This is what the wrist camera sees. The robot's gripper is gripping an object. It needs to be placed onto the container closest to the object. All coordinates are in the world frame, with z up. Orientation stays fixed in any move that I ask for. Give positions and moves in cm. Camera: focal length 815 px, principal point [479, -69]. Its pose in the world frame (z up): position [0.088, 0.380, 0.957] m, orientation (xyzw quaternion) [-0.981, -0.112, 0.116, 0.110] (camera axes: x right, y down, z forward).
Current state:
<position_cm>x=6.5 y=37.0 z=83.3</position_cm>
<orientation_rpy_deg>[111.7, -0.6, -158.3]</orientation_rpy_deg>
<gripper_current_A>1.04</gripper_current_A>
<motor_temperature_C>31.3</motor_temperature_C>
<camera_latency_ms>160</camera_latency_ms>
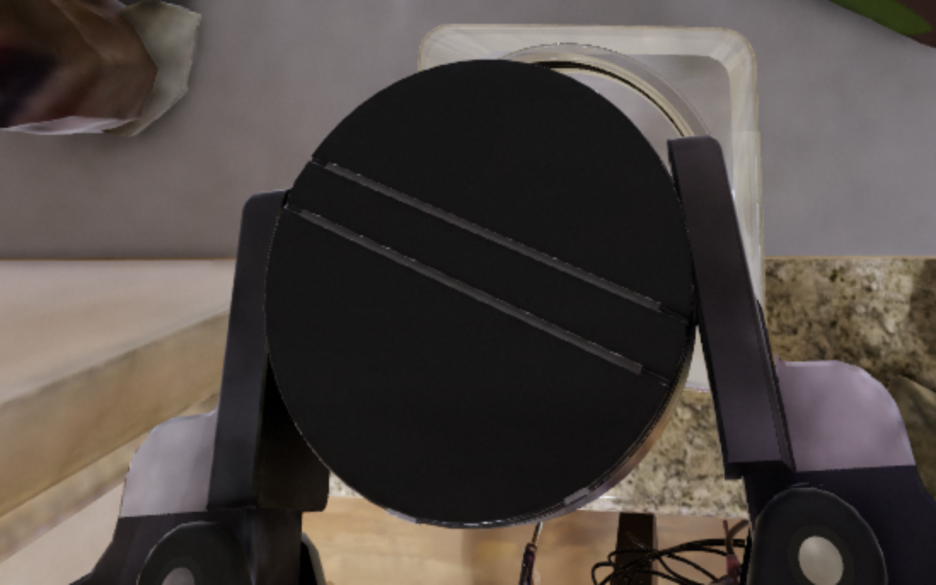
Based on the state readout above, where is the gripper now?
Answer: x=6.5 y=37.0 z=83.3
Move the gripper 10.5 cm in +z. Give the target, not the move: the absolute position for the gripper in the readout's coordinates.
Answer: x=6.5 y=37.0 z=93.8
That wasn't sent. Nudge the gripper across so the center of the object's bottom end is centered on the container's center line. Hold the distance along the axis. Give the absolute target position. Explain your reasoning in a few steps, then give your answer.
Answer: Now at x=6.5 y=37.0 z=83.3
Move by x=0.4 y=1.1 z=0.0
x: 6.5 + 0.4 = 6.9
y: 37.0 + 1.1 = 38.1
z: 83.3 + 0.0 = 83.3
Answer: x=6.9 y=38.1 z=83.3
